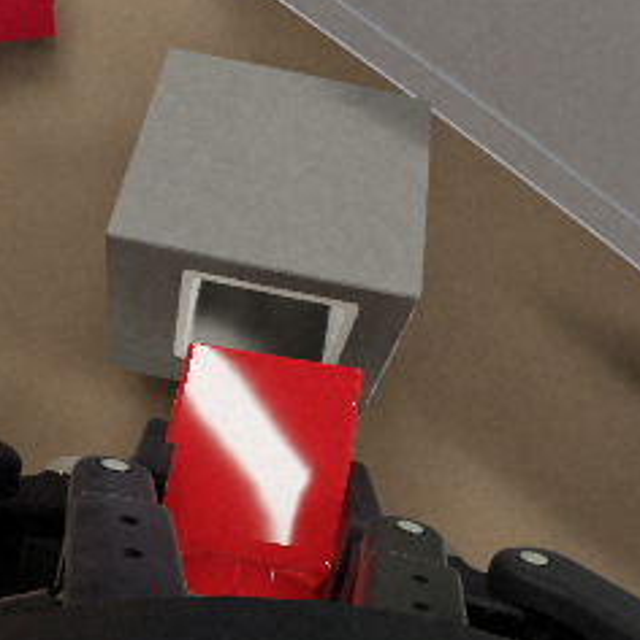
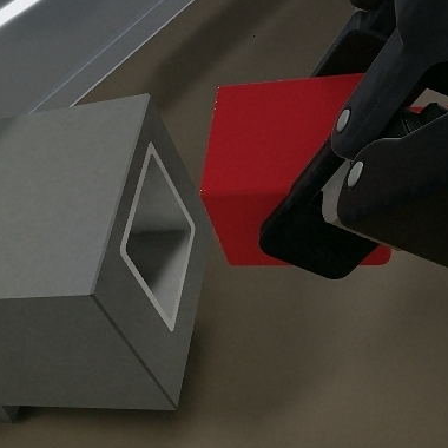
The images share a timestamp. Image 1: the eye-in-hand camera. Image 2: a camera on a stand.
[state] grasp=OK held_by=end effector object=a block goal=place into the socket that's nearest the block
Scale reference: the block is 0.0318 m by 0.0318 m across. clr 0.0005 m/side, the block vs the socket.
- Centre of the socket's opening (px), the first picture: (260, 332)
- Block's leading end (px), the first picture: (272, 389)
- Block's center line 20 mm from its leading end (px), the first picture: (254, 485)
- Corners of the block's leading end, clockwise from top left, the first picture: (188, 340), (363, 368), (345, 429), (195, 405)
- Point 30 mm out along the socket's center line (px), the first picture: (236, 454)
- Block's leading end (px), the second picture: (223, 178)
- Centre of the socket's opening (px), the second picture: (161, 238)
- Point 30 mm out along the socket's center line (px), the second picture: (271, 229)
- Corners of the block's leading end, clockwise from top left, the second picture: (217, 84), (244, 165), (229, 268), (198, 194)
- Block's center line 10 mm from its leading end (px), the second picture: (264, 176)
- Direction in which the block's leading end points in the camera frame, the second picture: [-0.92, 0.00, 0.39]
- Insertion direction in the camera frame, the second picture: [-0.89, 0.05, 0.46]
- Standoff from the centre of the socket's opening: 21.9 mm
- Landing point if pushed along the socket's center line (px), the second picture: (142, 187)
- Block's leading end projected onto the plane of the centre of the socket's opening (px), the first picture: (288, 297)
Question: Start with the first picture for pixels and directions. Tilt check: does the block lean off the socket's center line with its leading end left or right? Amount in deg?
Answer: 0°
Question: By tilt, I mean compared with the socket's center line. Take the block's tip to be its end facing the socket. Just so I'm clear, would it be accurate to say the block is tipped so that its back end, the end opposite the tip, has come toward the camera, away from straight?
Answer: No
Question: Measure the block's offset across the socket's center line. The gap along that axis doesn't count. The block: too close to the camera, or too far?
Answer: Too close
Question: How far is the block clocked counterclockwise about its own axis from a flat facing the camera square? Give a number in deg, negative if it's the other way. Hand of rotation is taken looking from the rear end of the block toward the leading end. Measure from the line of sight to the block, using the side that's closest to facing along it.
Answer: 2
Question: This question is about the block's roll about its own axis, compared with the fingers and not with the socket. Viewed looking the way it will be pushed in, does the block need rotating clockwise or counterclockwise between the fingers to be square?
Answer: clockwise
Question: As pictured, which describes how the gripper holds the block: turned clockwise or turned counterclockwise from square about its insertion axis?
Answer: It's held turned counterclockwise from square.
